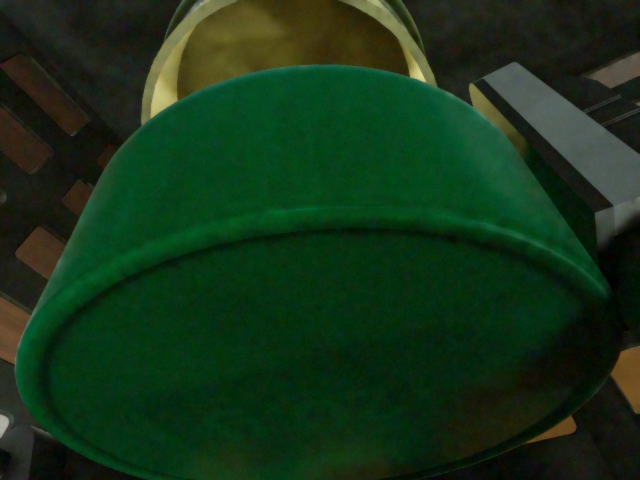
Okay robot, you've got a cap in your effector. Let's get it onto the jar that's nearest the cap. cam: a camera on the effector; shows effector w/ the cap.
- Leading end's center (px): (317, 278)
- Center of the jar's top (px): (295, 153)
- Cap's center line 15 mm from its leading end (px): (323, 362)
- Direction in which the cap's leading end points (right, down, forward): [-0.06, -0.69, 0.72]
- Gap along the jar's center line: 29.9 mm
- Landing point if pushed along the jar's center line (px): (313, 182)
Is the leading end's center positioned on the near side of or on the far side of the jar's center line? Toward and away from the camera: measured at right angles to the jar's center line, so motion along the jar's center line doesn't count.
Far side
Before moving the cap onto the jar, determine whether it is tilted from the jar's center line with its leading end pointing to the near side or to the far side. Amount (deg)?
Near side, 4 deg
